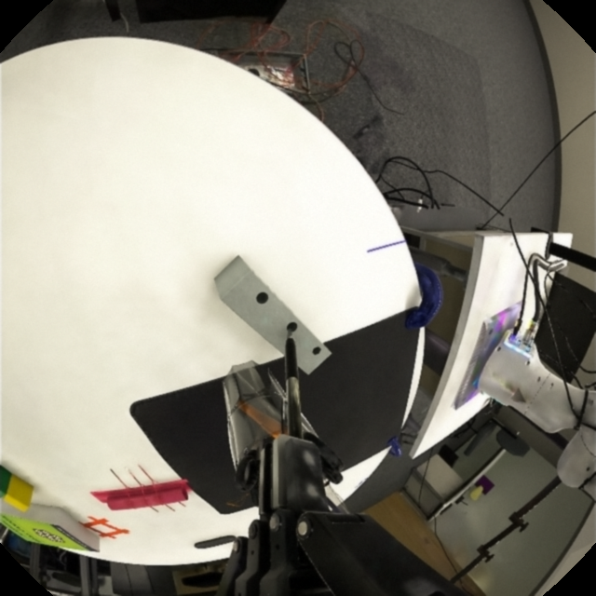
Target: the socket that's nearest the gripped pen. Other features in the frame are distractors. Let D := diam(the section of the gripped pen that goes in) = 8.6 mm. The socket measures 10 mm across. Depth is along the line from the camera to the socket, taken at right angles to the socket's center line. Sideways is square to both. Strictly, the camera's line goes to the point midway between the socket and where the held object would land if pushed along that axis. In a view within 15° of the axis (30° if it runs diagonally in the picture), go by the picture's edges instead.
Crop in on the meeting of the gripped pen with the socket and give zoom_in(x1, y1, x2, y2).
zoom_in(260, 280, 360, 380)
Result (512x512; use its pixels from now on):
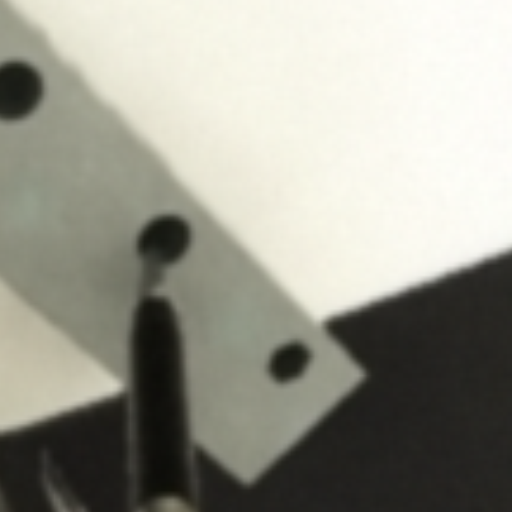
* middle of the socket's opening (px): [164, 240]
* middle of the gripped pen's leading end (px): [152, 251]
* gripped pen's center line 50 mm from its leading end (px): [161, 433]
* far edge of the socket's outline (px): [178, 259]
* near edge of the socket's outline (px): [149, 221]
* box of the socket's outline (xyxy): [136, 214, 190, 266]
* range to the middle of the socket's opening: 23.5 cm
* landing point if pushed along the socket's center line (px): [146, 244]

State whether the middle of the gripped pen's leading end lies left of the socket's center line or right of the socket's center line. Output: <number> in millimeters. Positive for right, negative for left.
-2.7

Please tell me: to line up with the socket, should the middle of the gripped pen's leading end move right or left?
right

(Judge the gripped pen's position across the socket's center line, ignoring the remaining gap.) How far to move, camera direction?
1.7 mm away from the camera.

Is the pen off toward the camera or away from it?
toward

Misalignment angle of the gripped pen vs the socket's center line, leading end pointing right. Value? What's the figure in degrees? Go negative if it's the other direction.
17
